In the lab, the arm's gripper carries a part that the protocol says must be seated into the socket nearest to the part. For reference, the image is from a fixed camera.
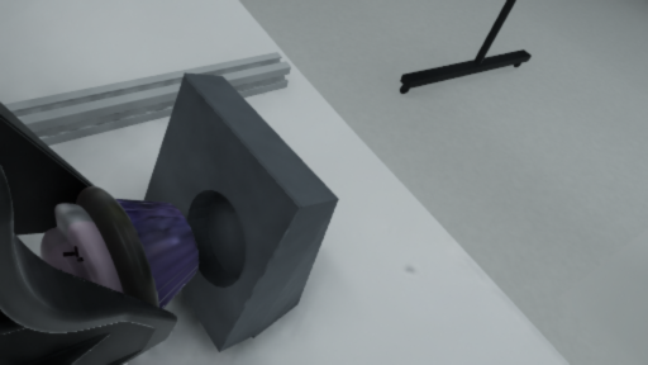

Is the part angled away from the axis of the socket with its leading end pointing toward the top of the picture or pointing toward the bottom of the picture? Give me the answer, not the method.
Up

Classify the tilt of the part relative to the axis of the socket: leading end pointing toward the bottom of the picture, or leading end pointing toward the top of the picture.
Up

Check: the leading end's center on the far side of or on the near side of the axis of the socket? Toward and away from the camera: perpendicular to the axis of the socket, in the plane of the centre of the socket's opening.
Near side

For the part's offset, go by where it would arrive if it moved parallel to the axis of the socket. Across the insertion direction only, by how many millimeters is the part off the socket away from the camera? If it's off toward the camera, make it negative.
-4 mm

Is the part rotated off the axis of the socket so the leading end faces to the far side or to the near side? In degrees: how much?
11° to the near side
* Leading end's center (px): (181, 237)
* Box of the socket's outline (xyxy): [186, 189, 245, 287]
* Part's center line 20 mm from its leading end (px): (129, 258)
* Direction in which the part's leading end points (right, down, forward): [0.73, -0.29, 0.61]
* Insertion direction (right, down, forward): [0.65, -0.11, 0.75]
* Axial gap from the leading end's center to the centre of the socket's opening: 16 mm
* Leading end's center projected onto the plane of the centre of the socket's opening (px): (217, 229)
